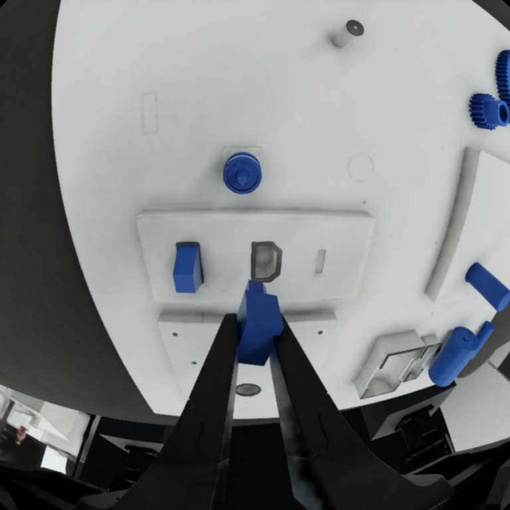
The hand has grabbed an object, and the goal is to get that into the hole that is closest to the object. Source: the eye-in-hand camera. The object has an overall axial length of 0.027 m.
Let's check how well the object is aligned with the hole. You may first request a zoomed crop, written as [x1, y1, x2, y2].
[190, 230, 330, 370]
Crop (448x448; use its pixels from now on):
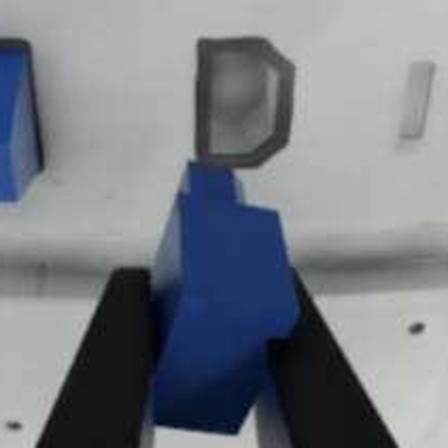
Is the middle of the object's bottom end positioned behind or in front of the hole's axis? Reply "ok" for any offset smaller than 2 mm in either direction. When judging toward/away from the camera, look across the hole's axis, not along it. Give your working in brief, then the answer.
Leading end at (199, 215), hole at (243, 106)
Gap along the axis ≈ 21.9 mm
Pushed straight in, it lands at (194, 127)
Its miss has a component of 14.9 px away from the viewer
Scale that way ≈ 5.58 px/mm
Offset = 14.9 / 5.58 = 2.7 mm
Answer: behind
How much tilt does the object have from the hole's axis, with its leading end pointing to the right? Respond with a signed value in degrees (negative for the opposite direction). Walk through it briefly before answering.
Leading end at (199, 215)
20 mm back along its center line: (208, 326)
If it were straight, that would be at (206, 327)
The difference has a component of 2.0 px to the right
At about 9.06 px/mm, that's 2.0 / 9.06 = 0.2 mm
Its rear end leans asin(0.2 / 20) = 1° that way, so its leading end points to the left
Answer: -1
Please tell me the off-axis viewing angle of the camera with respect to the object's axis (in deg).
38
